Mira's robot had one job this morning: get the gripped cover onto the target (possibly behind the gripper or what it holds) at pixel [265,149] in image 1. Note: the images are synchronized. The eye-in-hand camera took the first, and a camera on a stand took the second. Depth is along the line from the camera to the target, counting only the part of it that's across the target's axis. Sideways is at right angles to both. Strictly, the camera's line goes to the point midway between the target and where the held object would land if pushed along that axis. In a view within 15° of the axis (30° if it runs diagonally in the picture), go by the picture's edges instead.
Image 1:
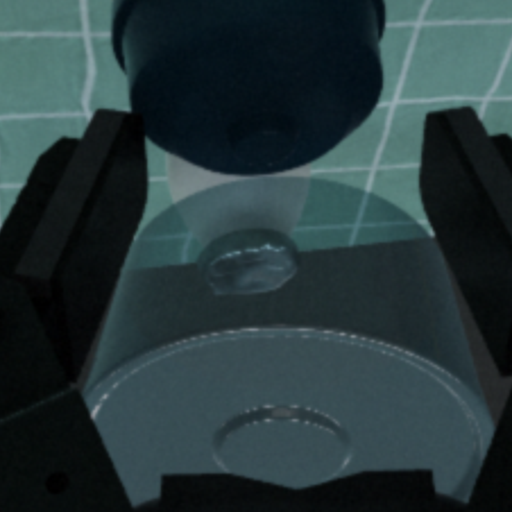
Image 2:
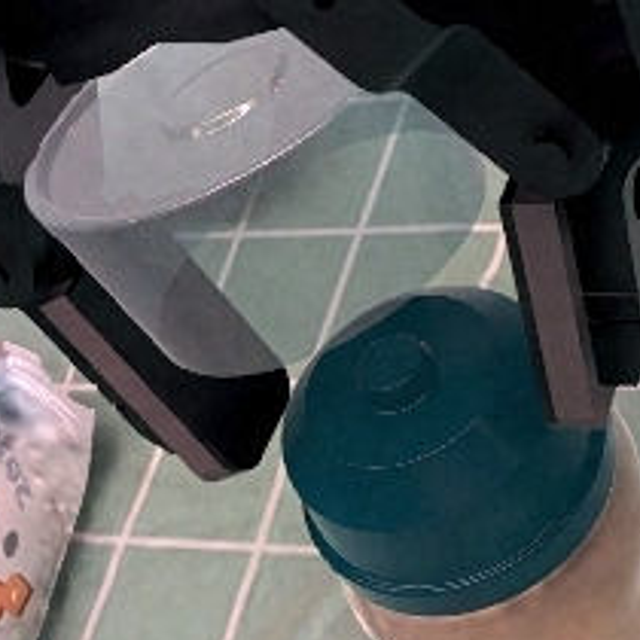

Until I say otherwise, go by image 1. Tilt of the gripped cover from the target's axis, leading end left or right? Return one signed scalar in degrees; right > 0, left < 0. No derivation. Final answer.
6.9

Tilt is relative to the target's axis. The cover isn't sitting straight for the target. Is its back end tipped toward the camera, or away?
Toward

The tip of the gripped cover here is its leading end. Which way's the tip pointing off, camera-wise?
Away from the camera.

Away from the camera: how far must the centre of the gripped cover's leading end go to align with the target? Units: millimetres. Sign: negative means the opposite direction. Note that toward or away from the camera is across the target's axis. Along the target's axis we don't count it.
0.3

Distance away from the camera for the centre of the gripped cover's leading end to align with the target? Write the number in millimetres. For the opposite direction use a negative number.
0.3

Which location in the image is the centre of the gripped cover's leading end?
(284, 291)

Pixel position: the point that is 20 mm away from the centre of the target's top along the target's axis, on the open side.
(280, 263)

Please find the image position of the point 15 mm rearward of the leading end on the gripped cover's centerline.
(283, 382)

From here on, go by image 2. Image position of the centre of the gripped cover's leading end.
(318, 248)

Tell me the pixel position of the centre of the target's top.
(389, 361)

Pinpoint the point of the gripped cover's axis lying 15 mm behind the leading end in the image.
(262, 155)

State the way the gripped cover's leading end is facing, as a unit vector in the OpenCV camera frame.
[0.43, 0.69, 0.59]

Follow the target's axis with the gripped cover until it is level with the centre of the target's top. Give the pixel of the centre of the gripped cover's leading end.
(389, 359)

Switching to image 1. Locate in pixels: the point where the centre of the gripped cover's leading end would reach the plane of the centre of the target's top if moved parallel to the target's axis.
(265, 148)
